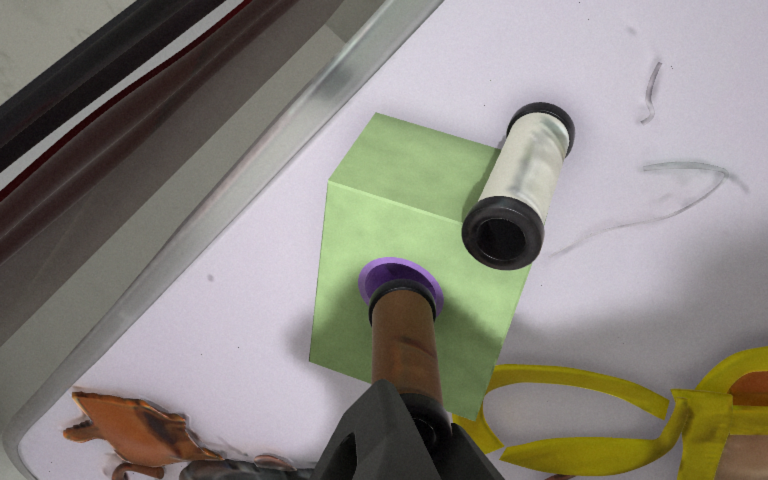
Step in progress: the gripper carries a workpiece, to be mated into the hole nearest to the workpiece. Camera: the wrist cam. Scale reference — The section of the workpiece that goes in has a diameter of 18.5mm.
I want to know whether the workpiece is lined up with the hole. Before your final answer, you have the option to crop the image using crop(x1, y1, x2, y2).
crop(240, 170, 550, 480)
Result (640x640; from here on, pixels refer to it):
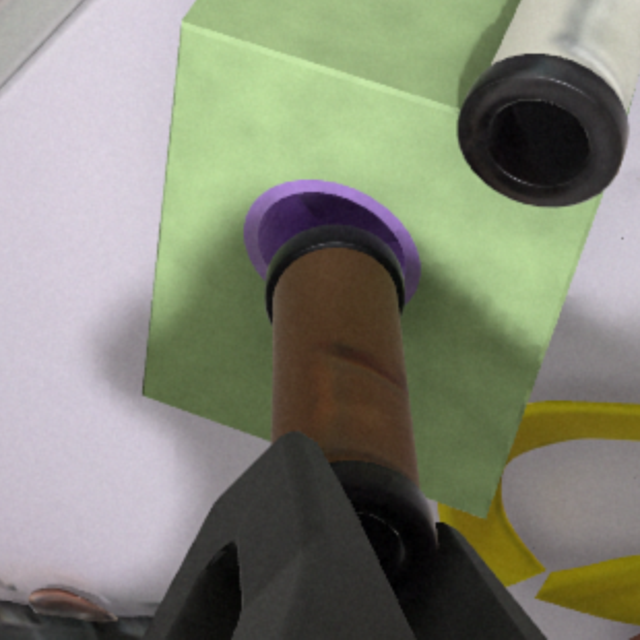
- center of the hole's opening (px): (330, 253)
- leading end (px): (334, 283)
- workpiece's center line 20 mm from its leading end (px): (339, 365)
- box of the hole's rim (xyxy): [257, 192, 405, 311]
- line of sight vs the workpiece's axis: 30°
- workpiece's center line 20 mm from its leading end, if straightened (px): (285, 388)
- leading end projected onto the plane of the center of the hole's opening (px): (345, 257)
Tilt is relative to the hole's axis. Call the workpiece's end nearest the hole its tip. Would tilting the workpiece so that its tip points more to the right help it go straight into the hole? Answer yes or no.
yes
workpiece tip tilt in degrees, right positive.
-14
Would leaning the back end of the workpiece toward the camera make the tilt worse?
Yes
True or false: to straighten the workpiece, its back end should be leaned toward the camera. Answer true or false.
false
